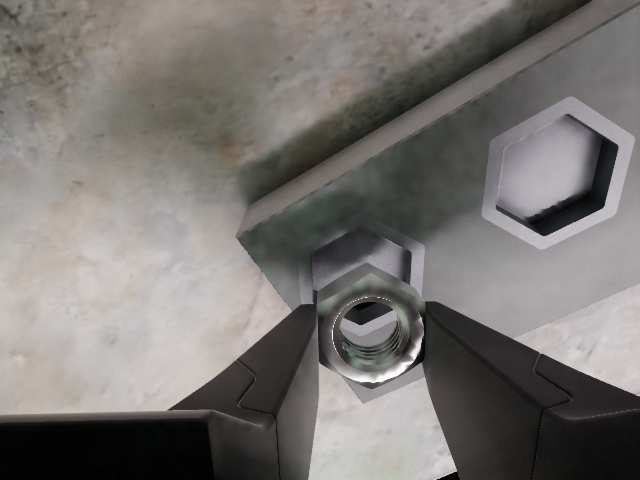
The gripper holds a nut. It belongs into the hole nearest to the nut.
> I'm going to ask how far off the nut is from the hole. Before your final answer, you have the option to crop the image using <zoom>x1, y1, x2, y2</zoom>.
<zoom>250, 170, 490, 410</zoom>
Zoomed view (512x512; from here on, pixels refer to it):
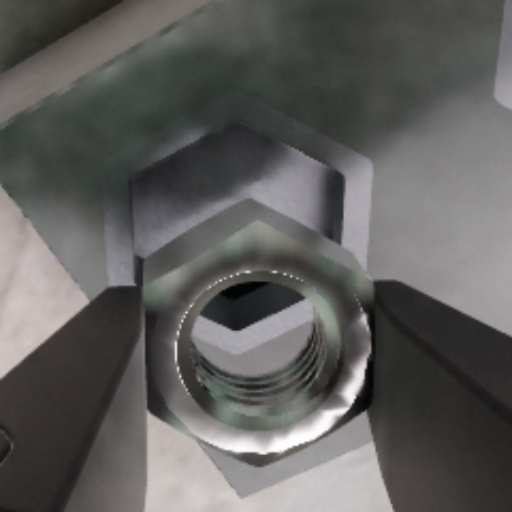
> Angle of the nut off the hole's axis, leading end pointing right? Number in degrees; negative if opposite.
-3
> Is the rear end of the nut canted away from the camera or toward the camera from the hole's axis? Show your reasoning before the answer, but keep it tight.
If it were straight, the nut would be seen about 35° from end-on
It's seen about 20° from end-on
Its rear end leans 35 - 20 = 15° toward the camera, so its leading end points away from the camera
So: toward
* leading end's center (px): (248, 310)
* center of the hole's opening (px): (236, 231)
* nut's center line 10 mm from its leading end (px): (257, 342)
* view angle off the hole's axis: 31°
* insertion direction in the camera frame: [0.02, -0.43, 0.90]
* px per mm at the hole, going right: 7.7
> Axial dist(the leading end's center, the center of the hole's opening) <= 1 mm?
no
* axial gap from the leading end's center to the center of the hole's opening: 17.5 mm
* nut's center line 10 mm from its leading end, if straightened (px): (255, 365)
